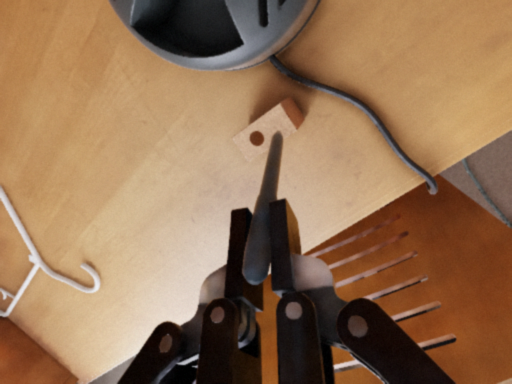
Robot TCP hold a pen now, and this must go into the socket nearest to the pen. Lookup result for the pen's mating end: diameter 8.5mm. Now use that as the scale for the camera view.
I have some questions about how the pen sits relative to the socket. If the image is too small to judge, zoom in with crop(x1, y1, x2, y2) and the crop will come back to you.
crop(220, 80, 340, 200)
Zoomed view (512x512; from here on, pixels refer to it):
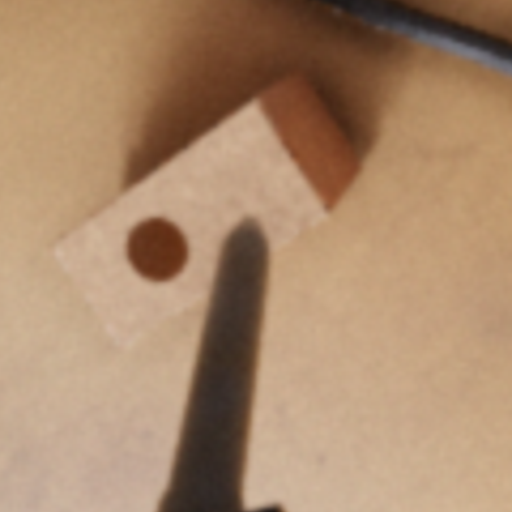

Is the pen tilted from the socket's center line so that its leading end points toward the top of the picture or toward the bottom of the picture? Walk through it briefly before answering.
Leading end at (250, 220)
50 mm back along its center line: (229, 345)
If it were straight, that would be at (174, 300)
The difference has a component of 42.5 px toward the bottom of the picture
At about 6.93 px/mm, that's 42.5 / 6.93 = 6.1 mm
Its back end leans asin(6.1 / 50) = 7° that way, so its leading end points toward the top of the picture
Answer: up

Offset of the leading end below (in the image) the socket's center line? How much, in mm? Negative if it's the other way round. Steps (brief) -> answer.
Leading end at (250, 220), socket at (156, 250)
Gap along the axis ≈ 8.9 mm
Pushed straight in, it lands at (261, 209)
Its miss has a component of 47.6 px toward the top of the picture
Scale that way ≈ 5.41 px/mm
Offset = 47.6 / 5.41 = 8.8 mm
Answer: -8.8

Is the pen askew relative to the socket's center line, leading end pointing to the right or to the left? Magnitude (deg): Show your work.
Leading end at (250, 220)
50 mm back along its center line: (229, 345)
If it were straight, that would be at (174, 300)
The difference has a component of 53.7 px to the right
At about 7.03 px/mm, that's 53.7 / 7.03 = 7.6 mm
Its back end leans asin(7.6 / 50) = 9° that way, so its leading end points to the left
Answer: 9° left
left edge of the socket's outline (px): (125, 247)
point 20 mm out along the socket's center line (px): (124, 278)
